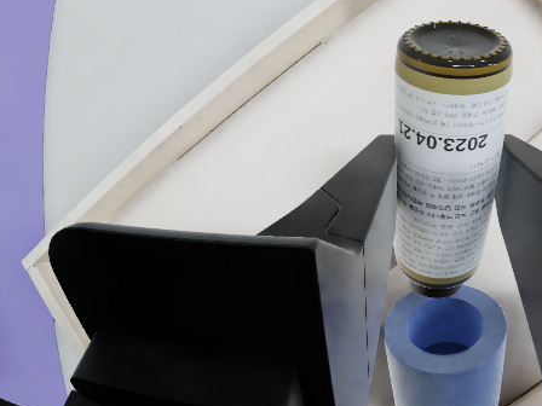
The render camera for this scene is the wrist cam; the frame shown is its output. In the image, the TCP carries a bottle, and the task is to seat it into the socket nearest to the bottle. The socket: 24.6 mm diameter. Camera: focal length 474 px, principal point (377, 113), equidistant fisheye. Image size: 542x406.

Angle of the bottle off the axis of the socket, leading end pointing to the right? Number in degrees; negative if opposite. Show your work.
Leading end at (436, 275)
50 mm back along its center line: (449, 124)
If it were straight, that would be at (425, 111)
The difference has a component of 22.9 px to the right
At about 4.54 px/mm, that's 22.9 / 4.54 = 5.0 mm
Its rear end leans asin(5.0 / 50) = 6° that way, so its leading end points to the left
Answer: -6
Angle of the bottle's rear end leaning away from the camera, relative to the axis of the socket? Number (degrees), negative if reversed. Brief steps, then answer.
Leading end at (436, 275)
50 mm back along its center line: (449, 124)
If it were straight, that would be at (425, 111)
The difference has a component of 12.3 px nearer to the camera
At about 1.85 px/mm, that's 12.3 / 1.85 = 6.6 mm
Its rear end leans asin(6.6 / 50) = 8° that way, so its leading end points further from the camera
Answer: -8
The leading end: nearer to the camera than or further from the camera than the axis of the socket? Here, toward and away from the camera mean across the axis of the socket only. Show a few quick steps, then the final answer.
Leading end at (436, 275), socket at (445, 324)
Gap along the axis ≈ 24.4 mm
Pushed straight in, it lands at (438, 330)
Its miss has a component of 5.6 px nearer to the camera
Scale that way ≈ 2.35 px/mm
Offset = 5.6 / 2.35 = 2.4 mm
Answer: nearer
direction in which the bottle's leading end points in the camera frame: [0.02, 0.86, 0.52]
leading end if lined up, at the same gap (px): (443, 269)
